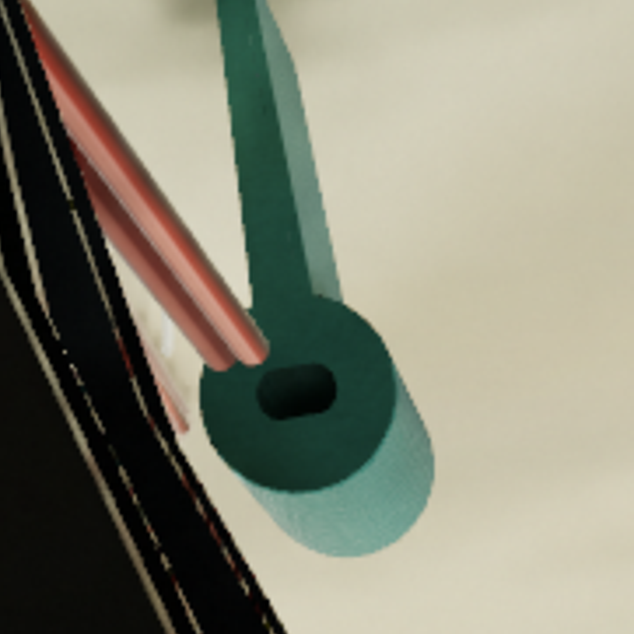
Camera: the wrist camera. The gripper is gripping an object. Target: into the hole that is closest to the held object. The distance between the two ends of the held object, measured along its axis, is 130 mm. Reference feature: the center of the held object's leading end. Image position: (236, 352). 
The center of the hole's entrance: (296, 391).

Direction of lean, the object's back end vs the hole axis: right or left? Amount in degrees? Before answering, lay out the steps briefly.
Leading end at (236, 352)
50 mm back along its center line: (106, 178)
If it were straight, that would be at (120, 187)
The difference has a component of 13.1 px left
At about 13.75 px/mm, that's 13.1 / 13.75 = 1.0 mm
Its back end leans asin(1.0 / 50) = 1° that way, so its leading end points right
Final answer: 1° left
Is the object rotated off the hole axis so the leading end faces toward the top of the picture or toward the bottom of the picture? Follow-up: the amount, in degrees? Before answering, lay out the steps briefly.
Leading end at (236, 352)
50 mm back along its center line: (106, 178)
If it were straight, that would be at (120, 187)
The difference has a component of 9.3 px toward the top of the picture
At about 13.63 px/mm, that's 9.3 / 13.63 = 0.7 mm
Its back end leans asin(0.7 / 50) = 1° that way, so its leading end points toward the bottom of the picture
Final answer: 1° down
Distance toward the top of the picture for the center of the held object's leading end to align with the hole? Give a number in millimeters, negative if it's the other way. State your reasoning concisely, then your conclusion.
Leading end at (236, 352), hole at (296, 391)
Gap along the axis ≈ 30.9 mm
Pushed straight in, it lands at (288, 425)
Its miss has a component of 34.2 px toward the bottom of the picture
Scale that way ≈ 10.29 px/mm
Offset = 34.2 / 10.29 = 3.3 mm
Final answer: 3.3
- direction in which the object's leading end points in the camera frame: [0.24, 0.46, 0.85]
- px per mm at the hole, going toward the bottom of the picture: 10.2
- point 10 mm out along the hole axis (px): (281, 368)
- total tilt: 1°
